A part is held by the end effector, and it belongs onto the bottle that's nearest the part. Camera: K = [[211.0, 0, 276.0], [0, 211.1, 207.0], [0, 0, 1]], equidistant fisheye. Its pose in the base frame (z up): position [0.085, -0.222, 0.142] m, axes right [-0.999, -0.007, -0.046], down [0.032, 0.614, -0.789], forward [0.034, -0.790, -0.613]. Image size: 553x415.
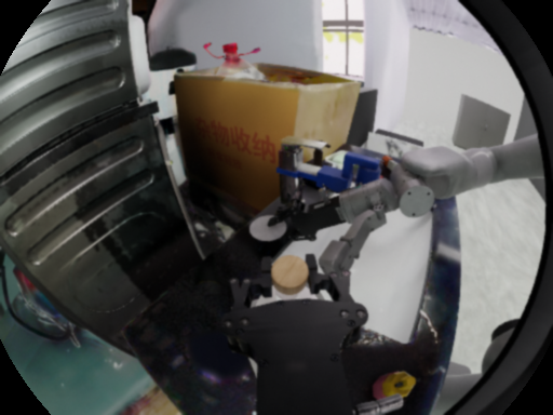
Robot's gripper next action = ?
Swing the part's tail end 9° away from the viewer, pivoting on its leading end. Move the part 2 mm to the left and 3 mm away from the viewer. Then guide it straight on.
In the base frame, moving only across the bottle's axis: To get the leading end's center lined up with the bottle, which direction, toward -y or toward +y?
-y
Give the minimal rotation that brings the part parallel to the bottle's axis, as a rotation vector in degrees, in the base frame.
[9, 0, 0]
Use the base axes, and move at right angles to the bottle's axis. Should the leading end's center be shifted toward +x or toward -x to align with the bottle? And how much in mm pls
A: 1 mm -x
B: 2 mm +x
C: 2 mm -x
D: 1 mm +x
B
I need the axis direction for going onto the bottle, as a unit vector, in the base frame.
[0.00, 0.00, -1.00]
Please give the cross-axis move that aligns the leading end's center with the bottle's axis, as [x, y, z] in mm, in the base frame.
[1.6, -3.2, 0.0]
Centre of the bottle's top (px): [287, 290]
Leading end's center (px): [289, 279]
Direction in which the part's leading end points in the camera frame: [0.05, 0.69, 0.73]
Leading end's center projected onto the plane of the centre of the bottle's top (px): [289, 292]
